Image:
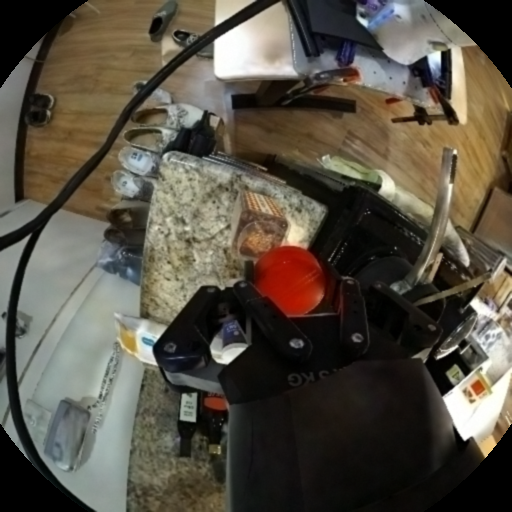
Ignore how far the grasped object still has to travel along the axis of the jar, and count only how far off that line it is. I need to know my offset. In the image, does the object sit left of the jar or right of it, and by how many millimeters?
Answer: Right of it, 11 mm
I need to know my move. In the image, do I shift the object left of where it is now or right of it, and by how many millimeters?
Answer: Left of it, 11 mm
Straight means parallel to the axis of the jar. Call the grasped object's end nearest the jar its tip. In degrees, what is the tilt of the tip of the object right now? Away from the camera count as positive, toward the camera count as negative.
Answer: +4°
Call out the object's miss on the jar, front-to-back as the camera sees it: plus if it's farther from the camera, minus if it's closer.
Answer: +5 mm
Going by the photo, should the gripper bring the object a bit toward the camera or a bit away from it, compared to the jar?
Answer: A bit toward the camera, 5 mm.
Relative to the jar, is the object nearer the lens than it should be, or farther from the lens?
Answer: Farther
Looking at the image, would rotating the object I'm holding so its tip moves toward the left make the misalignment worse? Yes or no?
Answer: No
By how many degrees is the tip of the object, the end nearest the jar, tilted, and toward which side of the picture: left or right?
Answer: 3° to the right
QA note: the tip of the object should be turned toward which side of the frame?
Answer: Left
